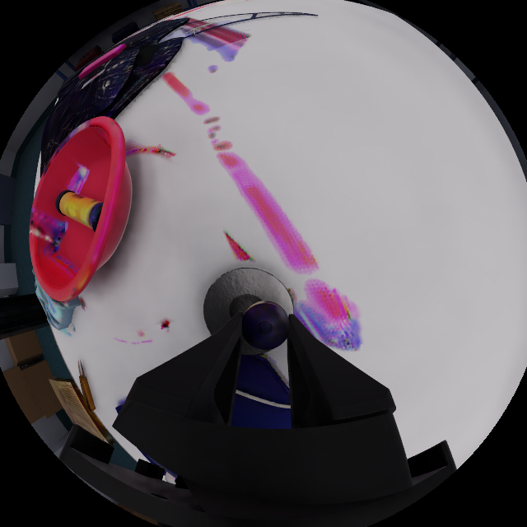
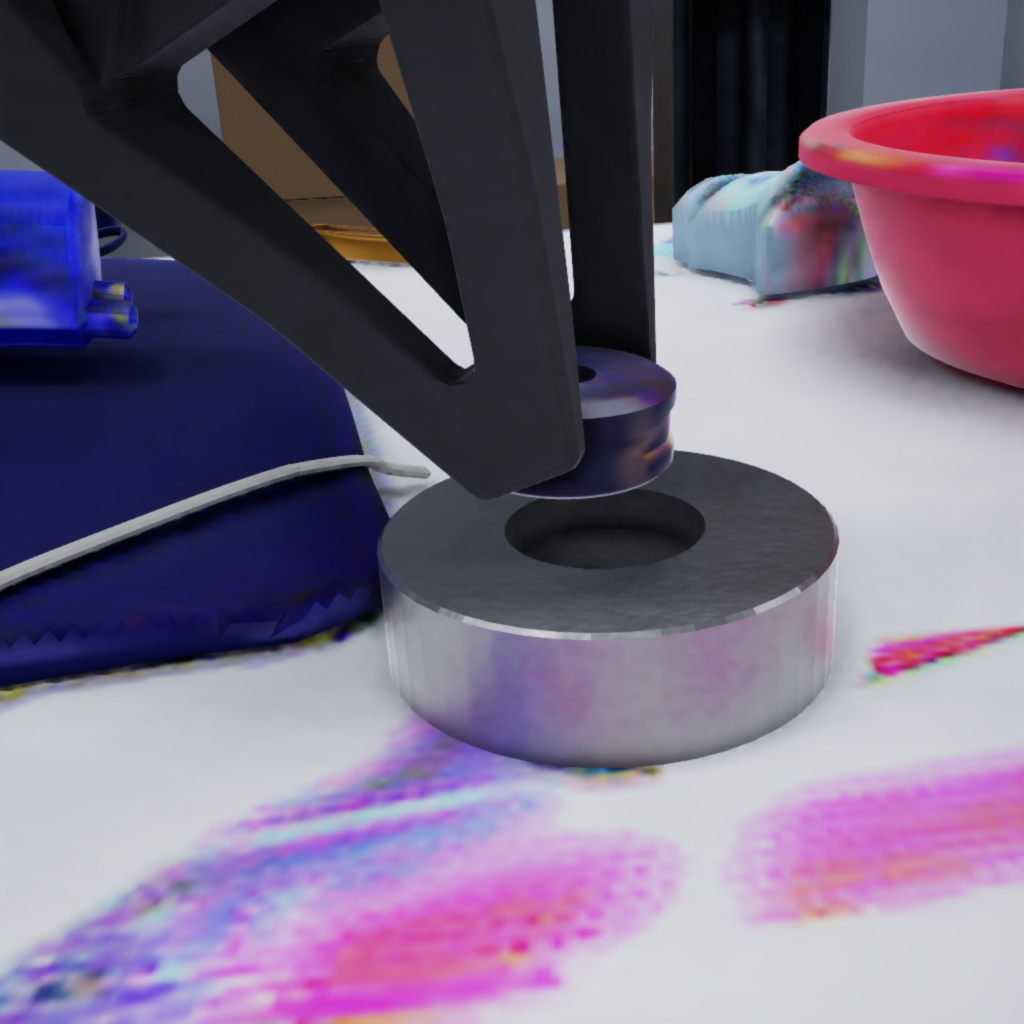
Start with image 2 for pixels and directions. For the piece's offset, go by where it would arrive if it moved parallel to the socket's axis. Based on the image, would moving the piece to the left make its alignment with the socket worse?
Yes
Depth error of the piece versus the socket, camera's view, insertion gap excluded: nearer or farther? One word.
nearer
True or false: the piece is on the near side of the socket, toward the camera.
True
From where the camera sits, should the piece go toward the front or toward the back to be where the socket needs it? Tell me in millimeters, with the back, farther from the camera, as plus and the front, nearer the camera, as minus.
+11.9 mm
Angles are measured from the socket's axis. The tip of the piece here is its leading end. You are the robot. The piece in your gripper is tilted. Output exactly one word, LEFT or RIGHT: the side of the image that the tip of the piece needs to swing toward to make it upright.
RIGHT
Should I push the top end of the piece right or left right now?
Left
